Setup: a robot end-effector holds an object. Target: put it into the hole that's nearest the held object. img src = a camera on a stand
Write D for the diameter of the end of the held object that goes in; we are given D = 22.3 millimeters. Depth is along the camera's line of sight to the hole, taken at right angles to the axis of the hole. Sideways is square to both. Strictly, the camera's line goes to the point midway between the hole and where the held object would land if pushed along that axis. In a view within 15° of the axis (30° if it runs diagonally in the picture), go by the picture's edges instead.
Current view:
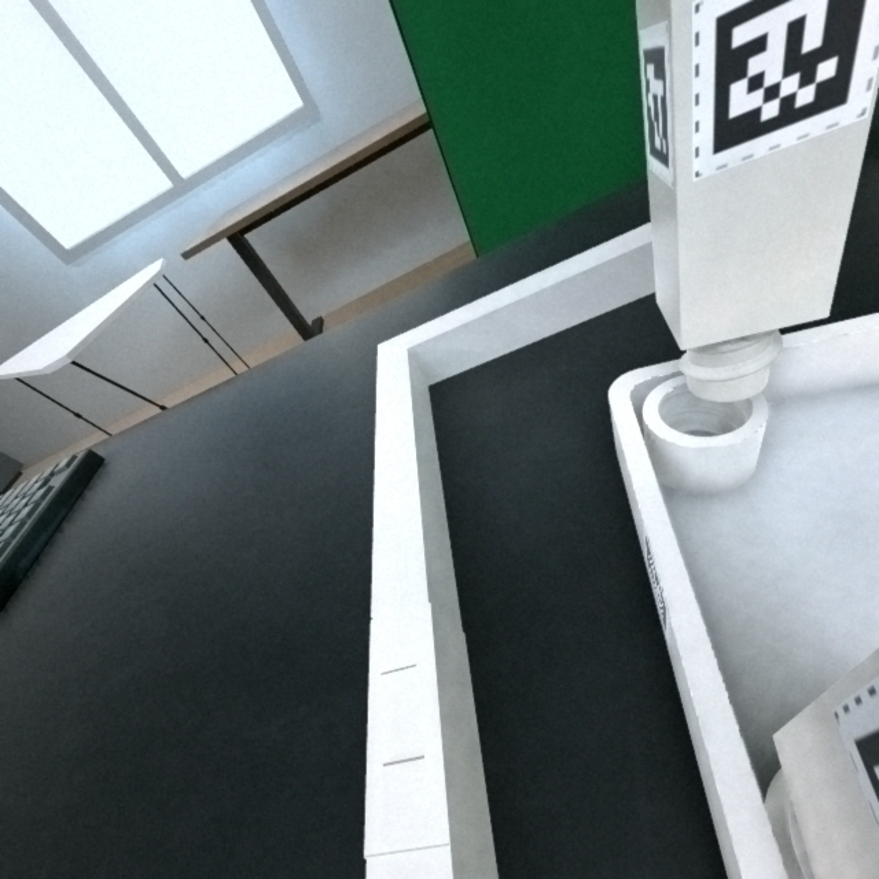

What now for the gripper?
Tilt the object's rear end 3° to the right and 5° toward the viewer, pivoting on its bottom. Shift the object 5.2 mm to the left and 8.6 mm toward the viewer. Then slide it straight in.

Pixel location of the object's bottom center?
(725, 383)

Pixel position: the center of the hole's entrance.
(702, 407)

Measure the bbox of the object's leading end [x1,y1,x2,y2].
[687, 364, 767, 404]

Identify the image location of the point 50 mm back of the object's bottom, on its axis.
(734, 216)

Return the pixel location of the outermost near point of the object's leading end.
(723, 404)

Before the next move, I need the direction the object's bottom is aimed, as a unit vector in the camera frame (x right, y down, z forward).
[0.39, 0.71, 0.58]

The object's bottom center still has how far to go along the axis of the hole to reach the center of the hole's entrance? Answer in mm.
2.1 mm

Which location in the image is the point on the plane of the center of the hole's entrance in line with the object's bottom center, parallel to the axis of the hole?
(724, 388)
